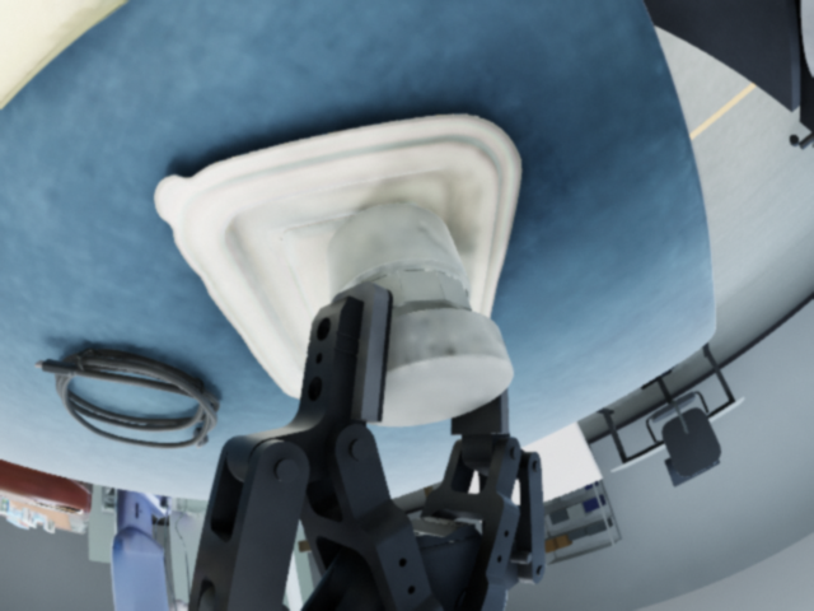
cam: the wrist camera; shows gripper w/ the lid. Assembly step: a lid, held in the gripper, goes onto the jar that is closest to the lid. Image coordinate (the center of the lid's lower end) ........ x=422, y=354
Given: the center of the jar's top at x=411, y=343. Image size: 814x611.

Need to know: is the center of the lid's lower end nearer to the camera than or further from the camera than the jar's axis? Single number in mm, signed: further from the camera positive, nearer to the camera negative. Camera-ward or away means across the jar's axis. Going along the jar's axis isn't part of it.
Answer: 0.4
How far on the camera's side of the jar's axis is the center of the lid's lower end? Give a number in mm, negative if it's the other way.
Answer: -0.4
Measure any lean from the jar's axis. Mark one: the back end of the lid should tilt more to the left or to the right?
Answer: right
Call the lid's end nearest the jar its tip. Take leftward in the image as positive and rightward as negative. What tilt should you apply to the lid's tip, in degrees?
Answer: 2°
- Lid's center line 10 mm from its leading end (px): x=428, y=381
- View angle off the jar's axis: 60 degrees
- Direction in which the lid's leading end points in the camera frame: [-0.18, -0.80, 0.57]
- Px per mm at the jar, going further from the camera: 1.5
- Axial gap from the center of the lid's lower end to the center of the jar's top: 5.2 mm
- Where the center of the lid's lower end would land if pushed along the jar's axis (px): x=418, y=341
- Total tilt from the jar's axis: 2 degrees
